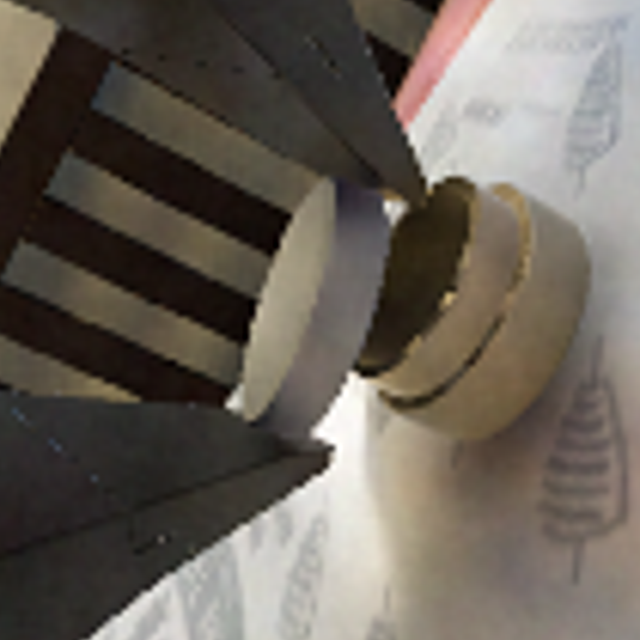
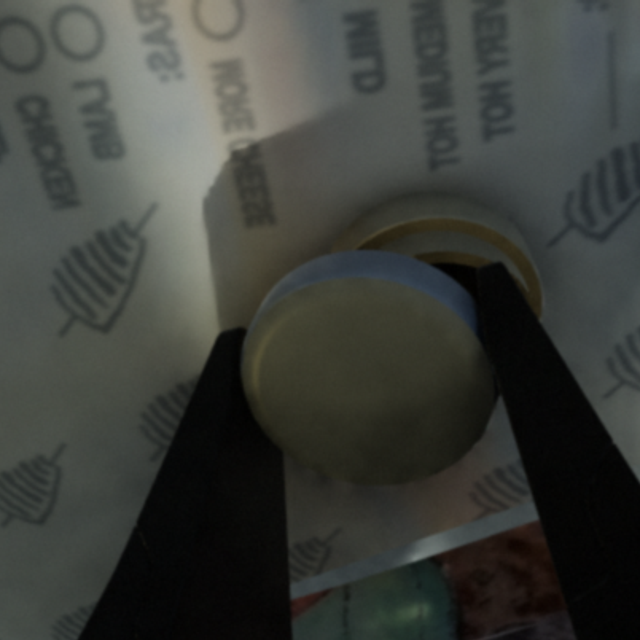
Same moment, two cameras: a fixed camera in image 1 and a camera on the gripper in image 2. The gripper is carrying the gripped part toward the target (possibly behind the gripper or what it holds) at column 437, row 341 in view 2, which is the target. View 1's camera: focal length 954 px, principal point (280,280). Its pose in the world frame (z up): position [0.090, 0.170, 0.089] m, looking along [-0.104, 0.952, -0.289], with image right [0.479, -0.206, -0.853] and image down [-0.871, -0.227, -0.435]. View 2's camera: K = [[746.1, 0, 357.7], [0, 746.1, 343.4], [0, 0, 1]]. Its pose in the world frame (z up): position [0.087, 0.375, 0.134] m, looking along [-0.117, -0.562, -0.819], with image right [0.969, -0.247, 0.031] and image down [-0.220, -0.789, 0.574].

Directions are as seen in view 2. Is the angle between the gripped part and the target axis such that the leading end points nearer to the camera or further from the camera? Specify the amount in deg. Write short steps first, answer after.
Leading end at (372,361)
10 mm back along its center line: (364,398)
If it were straight, that would be at (375,401)
The difference has a component of 3.9 px nearer to the camera
At about 5.25 px/mm, that's 3.9 / 5.25 = 0.7 mm
Its back end leans asin(0.7 / 10) = 4° that way, so its leading end points further from the camera
=> Further, 4°

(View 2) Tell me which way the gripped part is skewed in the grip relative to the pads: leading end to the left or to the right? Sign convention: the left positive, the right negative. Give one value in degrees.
0

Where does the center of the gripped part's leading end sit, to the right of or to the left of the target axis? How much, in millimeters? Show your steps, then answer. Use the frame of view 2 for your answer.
Leading end at (372,361), target at (437,341)
Gap along the axis ≈ 5.8 mm
Pushed straight on, it lands at (370,340)
Its miss has a component of 65.5 px to the left
Scale that way ≈ 6.04 px/mm
Offset = 65.5 / 6.04 = 10.8 mm
=> Left, 10.8 mm

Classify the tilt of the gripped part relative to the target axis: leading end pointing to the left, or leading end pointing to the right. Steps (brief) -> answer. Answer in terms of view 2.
Leading end at (372,361)
10 mm back along its center line: (364,398)
If it were straight, that would be at (375,401)
The difference has a component of 10.8 px to the left
At about 6.74 px/mm, that's 10.8 / 6.74 = 1.6 mm
Its back end leans asin(1.6 / 10) = 9° that way, so its leading end points to the right
=> Right

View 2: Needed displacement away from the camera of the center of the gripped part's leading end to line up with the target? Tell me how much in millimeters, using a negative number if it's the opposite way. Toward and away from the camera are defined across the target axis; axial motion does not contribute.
2.0

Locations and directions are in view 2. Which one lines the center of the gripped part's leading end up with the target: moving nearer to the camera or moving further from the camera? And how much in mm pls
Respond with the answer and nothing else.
Further, 2.0 mm
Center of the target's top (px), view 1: (407,275)
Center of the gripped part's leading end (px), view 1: (335,315)
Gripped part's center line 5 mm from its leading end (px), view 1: (304,304)
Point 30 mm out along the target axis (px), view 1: (233,182)
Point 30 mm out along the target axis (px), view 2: (463,469)
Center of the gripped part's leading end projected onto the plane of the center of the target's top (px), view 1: (366,331)
